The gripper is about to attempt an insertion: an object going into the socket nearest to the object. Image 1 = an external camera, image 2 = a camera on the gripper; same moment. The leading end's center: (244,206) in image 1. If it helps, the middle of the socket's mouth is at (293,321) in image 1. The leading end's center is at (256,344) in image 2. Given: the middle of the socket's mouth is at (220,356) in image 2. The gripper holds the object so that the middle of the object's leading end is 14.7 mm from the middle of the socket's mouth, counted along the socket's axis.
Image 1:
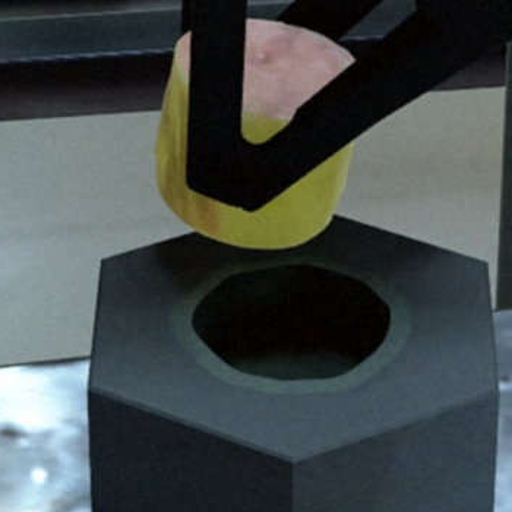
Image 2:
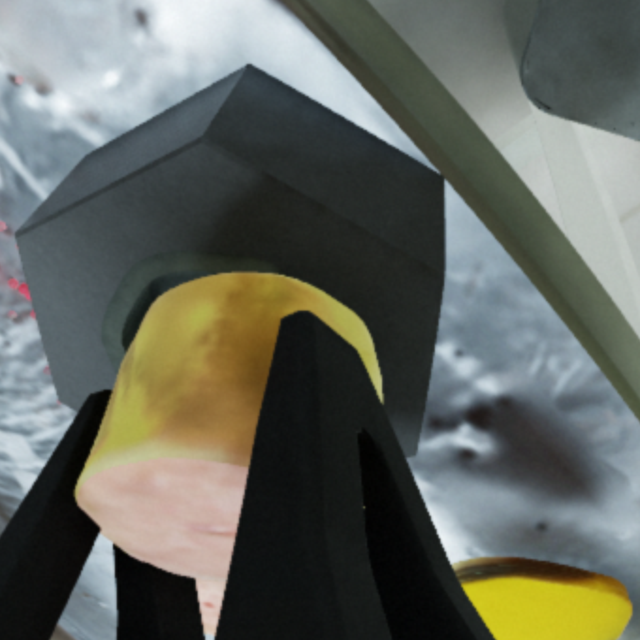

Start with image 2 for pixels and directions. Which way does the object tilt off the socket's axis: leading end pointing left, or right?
left
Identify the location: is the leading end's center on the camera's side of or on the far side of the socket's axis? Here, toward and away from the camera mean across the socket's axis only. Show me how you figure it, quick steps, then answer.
Image 2: leading end at (256,344), socket at (220,356)
Image 1: leading end at (244,206), socket at (293,321)
Let g be the gap along the axis, d the offset away from image 2's camera, and s the offset to the right in image 2
s ≈ 5.0 mm
In image 2 it looks -3.6 mm out along the axis: 0.71 g + 0.7 d - 0.02 s = -3.6
In image 1 it looks 22.4 mm out along the axis: 0.83 g - 0.42 d + 0.38 s = 22.4
Solving: g = 14.6 mm, d = -19.9 mm
So: camera's side
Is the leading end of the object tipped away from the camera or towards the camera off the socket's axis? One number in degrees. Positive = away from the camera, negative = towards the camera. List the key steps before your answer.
Leading end at (256,344)
30 mm back along its center line: (225,521)
If it were straight, that would be at (199,500)
The difference has a component of 13.1 px away from the camera
At about 4.27 px/mm, that's 13.1 / 4.27 = 3.1 mm
Its tail end leans asin(3.1 / 30) = 6° that way, so its leading end points towards the camera
So: -6
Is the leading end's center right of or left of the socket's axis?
right
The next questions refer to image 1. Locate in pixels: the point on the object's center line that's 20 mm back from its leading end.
(262,118)
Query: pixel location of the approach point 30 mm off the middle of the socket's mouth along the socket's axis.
(294,189)
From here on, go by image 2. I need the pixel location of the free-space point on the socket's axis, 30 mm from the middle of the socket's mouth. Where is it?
(168,480)
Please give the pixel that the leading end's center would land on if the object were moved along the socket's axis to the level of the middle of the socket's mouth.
(276,286)
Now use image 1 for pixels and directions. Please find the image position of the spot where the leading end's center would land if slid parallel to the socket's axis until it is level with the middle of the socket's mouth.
(244,269)
